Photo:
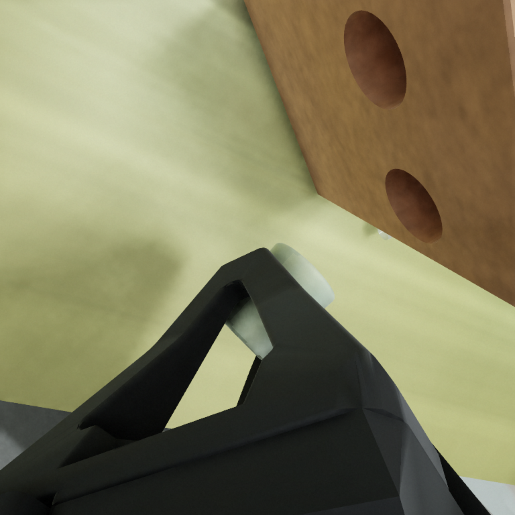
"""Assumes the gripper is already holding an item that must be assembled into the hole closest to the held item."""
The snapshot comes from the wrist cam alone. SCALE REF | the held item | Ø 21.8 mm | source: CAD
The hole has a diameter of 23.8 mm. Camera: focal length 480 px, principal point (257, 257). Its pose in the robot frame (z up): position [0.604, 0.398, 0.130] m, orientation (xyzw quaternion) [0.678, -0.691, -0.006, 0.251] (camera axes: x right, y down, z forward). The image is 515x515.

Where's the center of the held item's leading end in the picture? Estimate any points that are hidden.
(306, 270)

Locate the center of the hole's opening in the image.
(412, 206)

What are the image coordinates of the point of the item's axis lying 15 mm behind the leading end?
(267, 309)

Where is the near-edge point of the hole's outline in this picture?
(430, 195)

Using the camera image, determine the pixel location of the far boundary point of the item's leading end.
(299, 274)

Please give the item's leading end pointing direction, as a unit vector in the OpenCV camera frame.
[0.71, -0.69, 0.16]

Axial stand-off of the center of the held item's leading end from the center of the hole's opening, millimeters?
35.0 mm

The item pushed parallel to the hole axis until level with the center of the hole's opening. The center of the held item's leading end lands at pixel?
(411, 206)

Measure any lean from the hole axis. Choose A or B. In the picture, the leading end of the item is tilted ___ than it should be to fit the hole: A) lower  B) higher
B

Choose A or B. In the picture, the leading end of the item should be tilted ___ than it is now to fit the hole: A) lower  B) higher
A

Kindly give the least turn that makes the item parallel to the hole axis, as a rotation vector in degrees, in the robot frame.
[-7, -4, -11]

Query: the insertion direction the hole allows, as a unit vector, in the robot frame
[0.46, -0.89, 0.00]

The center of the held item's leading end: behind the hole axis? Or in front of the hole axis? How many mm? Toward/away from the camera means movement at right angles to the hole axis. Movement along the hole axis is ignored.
0.5 mm behind
